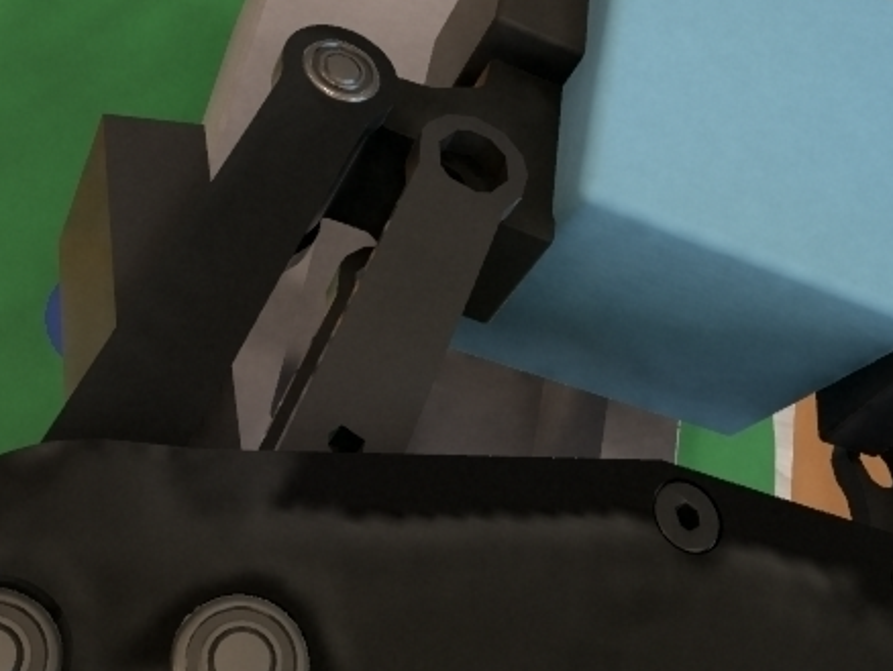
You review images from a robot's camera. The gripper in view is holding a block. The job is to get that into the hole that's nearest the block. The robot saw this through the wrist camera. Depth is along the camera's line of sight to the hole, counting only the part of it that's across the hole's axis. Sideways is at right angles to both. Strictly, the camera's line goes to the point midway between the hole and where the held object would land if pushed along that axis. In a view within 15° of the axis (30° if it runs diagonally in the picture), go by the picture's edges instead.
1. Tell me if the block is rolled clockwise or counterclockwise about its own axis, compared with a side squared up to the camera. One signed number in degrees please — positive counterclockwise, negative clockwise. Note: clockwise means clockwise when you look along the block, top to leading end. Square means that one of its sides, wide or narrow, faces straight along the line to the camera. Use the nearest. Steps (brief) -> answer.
Across its leading end, its midline runs from (458, 192) to (745, 296)
Square to the camera, that would run from (502, 124) to (713, 369)
So it's rolled about 35° counterclockwise
=> +35

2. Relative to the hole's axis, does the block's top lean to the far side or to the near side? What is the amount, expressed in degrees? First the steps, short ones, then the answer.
If it were straight, the block would be seen about 37° from end-on
It's seen about 36° from end-on
Its top leans 37 - 36 = 1° to the near side, so its leading end points to the far side
=> 1 degree to the near side

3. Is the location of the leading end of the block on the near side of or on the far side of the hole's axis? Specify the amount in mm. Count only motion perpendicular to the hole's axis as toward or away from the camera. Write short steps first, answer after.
Leading end at (608, 246), hole at (467, 314)
Gap along the axis ≈ 10.5 mm
Pushed straight in, it lands at (560, 289)
Its miss has a component of 84.4 px to the far side
Scale that way ≈ 8.8 px/mm
Offset = 84.4 / 8.8 = 9.6 mm
=> 9.6 mm to the far side

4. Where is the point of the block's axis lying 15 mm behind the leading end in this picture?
(688, 177)

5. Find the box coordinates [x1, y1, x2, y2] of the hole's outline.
[266, 124, 629, 513]

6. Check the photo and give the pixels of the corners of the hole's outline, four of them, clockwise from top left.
(347, 124), (629, 227), (593, 513), (266, 421)

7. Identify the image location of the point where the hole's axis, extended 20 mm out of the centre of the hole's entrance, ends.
(556, 225)

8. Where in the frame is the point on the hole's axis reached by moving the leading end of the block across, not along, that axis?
(511, 270)
